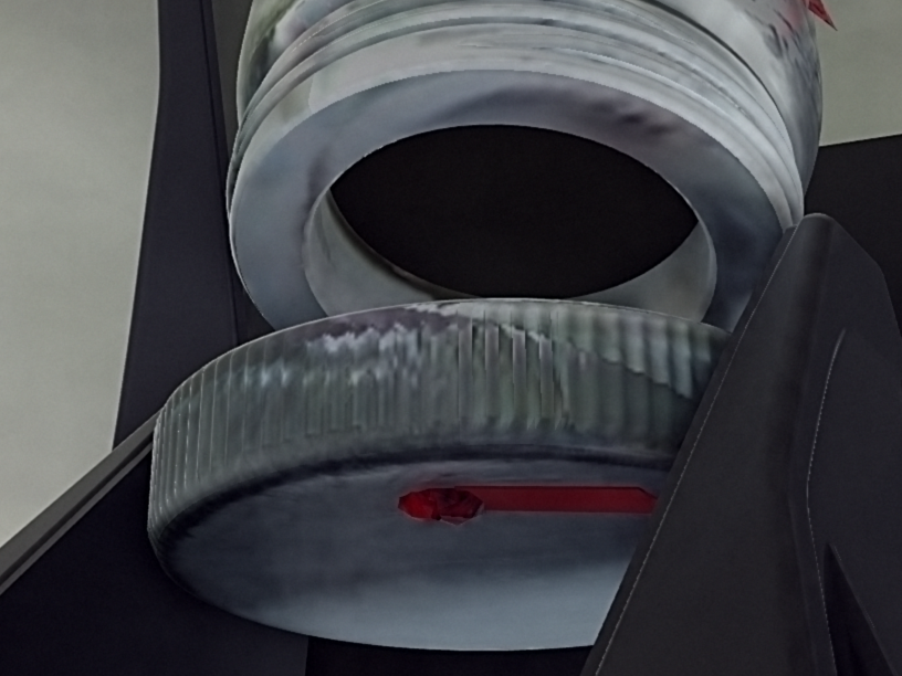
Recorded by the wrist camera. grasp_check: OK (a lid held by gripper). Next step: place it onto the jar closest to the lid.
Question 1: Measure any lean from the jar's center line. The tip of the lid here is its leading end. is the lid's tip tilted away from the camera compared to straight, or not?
no
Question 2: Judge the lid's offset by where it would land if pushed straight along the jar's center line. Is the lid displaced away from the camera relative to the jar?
Yes
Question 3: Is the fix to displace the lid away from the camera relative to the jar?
No
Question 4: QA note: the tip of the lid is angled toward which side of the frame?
Left
